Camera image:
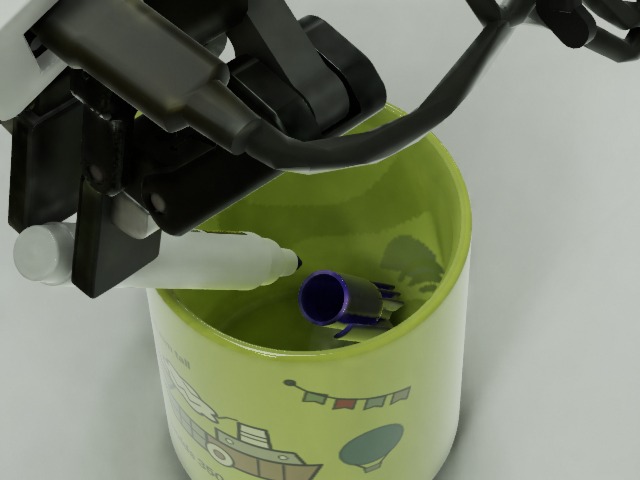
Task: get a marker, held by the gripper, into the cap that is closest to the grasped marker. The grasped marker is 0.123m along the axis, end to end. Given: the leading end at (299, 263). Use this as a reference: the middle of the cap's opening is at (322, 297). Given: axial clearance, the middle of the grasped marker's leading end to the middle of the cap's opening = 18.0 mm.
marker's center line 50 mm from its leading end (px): (202, 259)
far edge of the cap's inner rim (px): (301, 293)
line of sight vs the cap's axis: 27 deg
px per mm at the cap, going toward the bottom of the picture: 3.6
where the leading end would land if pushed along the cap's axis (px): (329, 269)
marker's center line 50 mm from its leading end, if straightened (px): (210, 243)
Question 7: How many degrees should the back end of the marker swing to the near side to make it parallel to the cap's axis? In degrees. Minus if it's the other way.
1
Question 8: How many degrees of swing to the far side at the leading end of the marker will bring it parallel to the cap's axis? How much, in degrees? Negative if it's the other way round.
1
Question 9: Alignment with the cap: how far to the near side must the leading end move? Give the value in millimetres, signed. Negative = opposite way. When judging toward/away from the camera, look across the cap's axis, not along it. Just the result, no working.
-0.3
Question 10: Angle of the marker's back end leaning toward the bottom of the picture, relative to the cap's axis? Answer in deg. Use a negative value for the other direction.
5
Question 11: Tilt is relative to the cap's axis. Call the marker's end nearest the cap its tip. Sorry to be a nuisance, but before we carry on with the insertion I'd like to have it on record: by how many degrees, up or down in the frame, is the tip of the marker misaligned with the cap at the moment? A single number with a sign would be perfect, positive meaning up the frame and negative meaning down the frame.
+5°
